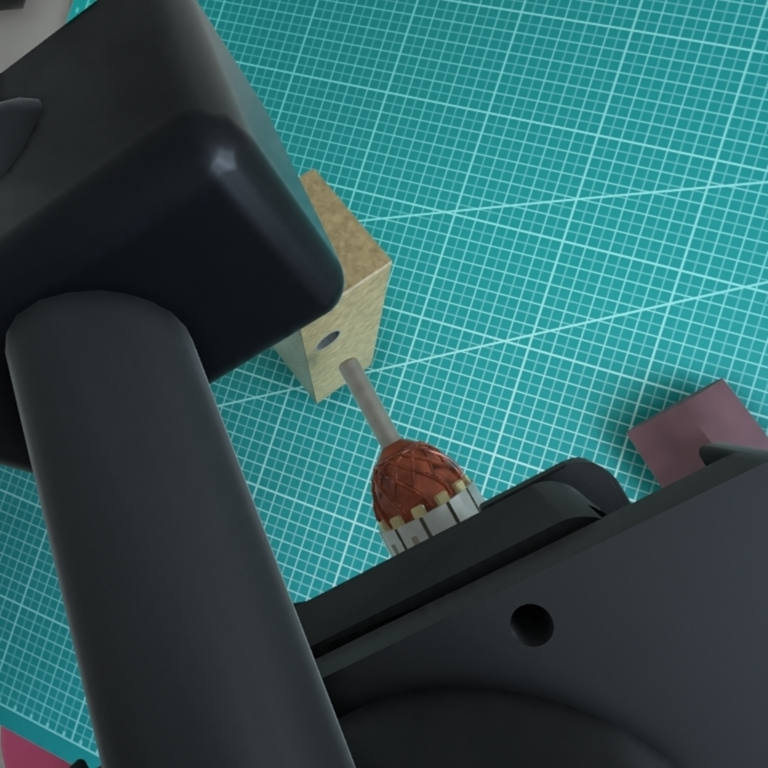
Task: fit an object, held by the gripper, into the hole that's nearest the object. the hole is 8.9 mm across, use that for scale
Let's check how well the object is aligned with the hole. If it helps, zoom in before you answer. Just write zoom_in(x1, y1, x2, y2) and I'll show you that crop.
zoom_in(270, 300, 420, 450)
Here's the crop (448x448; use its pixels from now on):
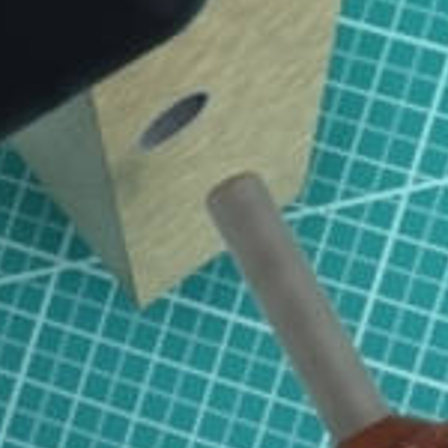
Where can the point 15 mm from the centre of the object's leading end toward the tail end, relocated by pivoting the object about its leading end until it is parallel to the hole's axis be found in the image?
(318, 297)
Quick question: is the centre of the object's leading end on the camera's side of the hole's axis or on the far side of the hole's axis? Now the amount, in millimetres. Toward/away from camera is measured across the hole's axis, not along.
3.8 mm to the camera's side
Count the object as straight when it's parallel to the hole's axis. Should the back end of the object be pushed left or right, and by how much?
Right, 9°
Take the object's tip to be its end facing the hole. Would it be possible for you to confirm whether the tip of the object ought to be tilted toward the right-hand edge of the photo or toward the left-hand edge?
It ought to be tilted toward the left-hand edge.
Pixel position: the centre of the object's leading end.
(228, 183)
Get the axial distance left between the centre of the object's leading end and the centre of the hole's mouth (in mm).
10.0
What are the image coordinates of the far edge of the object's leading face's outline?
(232, 188)
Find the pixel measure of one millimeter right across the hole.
9.4
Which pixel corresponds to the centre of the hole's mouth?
(174, 120)
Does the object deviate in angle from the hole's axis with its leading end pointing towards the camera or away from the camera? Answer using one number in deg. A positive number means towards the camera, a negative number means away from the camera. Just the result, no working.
2
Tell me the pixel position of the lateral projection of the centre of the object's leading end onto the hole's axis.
(231, 192)
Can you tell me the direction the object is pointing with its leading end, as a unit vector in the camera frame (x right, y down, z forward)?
[-0.48, -0.87, 0.13]
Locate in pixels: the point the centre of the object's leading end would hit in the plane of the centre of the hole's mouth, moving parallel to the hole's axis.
(170, 109)
